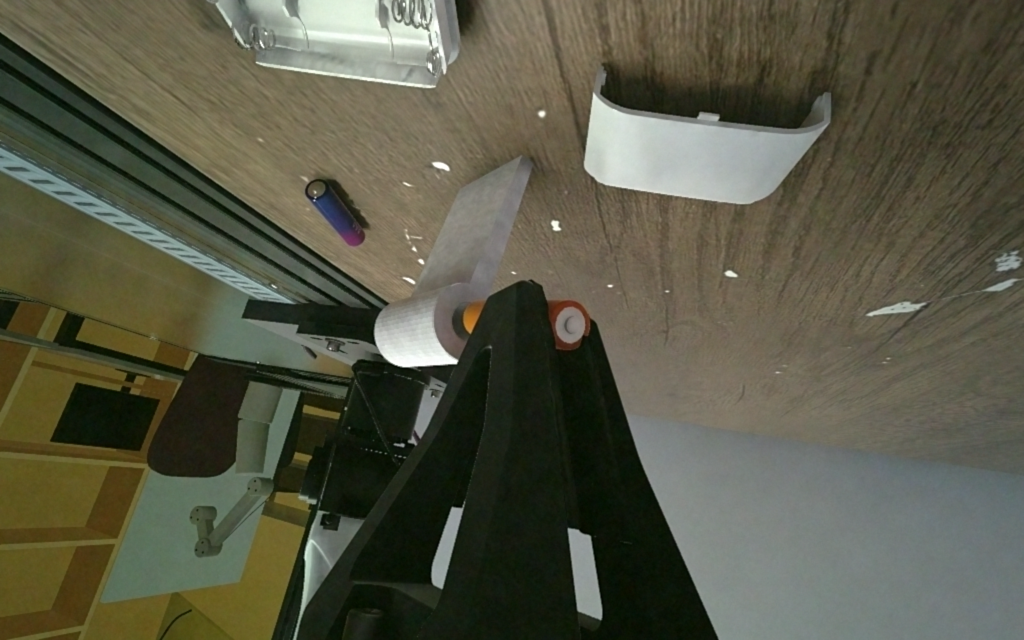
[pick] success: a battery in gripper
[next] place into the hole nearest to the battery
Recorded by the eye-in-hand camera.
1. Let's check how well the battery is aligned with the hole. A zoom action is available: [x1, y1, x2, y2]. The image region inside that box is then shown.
[430, 270, 530, 370]
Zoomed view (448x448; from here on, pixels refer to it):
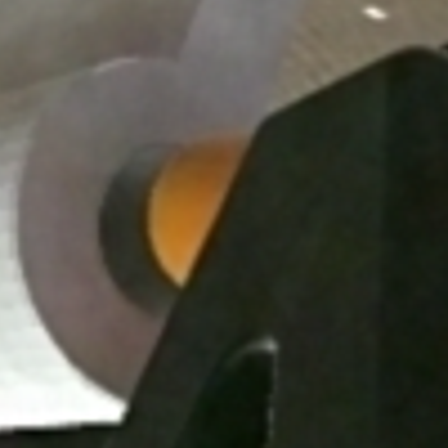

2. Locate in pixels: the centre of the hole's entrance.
(171, 234)

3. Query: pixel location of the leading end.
(220, 216)

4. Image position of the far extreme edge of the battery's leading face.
(294, 205)

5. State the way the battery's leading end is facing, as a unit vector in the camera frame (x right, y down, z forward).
[-0.48, -0.03, 0.88]

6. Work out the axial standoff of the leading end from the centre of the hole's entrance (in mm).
5.1

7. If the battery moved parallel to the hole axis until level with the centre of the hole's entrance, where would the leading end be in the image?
(174, 224)

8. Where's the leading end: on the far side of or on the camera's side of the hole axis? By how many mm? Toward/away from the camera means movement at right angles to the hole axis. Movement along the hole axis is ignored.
0.4 mm to the far side

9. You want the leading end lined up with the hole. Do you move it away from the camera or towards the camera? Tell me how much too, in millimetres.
0.4 mm towards

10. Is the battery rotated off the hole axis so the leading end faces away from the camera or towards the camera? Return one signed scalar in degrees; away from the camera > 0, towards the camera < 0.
11

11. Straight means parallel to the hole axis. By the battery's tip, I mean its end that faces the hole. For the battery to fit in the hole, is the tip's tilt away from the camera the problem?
Yes
